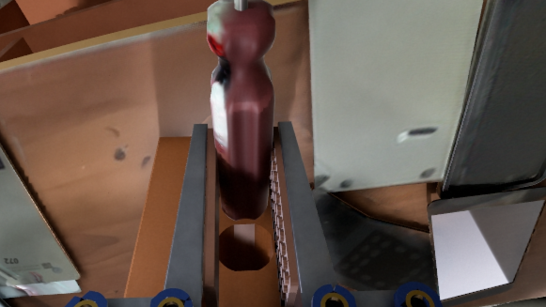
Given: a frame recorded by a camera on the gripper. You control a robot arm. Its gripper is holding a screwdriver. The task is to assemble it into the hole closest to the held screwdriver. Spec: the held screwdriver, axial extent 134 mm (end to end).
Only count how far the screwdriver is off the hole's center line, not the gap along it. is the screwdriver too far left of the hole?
yes

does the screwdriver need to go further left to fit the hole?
no

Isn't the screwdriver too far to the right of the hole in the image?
No

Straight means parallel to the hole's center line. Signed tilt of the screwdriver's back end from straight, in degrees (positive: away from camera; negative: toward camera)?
-12°

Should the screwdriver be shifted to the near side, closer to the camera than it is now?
Yes

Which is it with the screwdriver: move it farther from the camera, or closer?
Move it closer to the camera, 12.2 mm.

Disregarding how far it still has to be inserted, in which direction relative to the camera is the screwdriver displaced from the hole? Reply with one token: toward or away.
away
